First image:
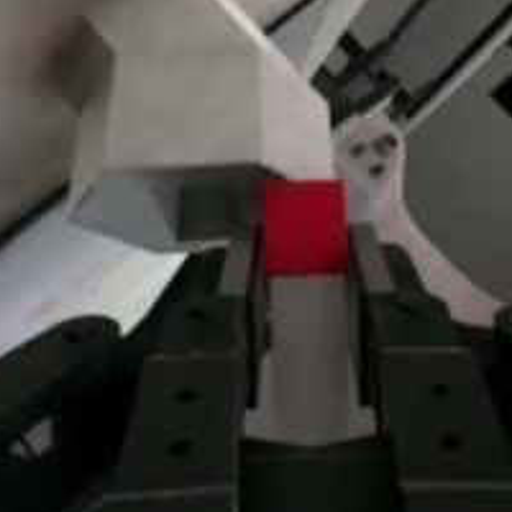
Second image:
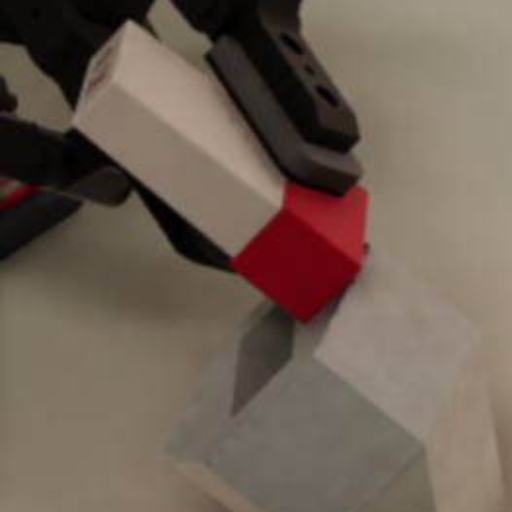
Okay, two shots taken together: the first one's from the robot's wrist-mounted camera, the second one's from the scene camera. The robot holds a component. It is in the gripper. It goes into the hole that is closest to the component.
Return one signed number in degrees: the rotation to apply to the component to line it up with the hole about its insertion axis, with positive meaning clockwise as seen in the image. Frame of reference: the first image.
-2
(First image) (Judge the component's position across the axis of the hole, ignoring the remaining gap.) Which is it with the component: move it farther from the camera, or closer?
Move it farther from the camera, 5.3 mm.
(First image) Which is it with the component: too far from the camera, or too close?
Too close to the camera, 5.3 mm.
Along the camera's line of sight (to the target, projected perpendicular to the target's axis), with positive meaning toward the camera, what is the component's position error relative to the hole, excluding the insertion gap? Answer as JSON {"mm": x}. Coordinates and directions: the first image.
{"mm": 5.3}
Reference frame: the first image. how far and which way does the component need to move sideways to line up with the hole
24.1 mm left
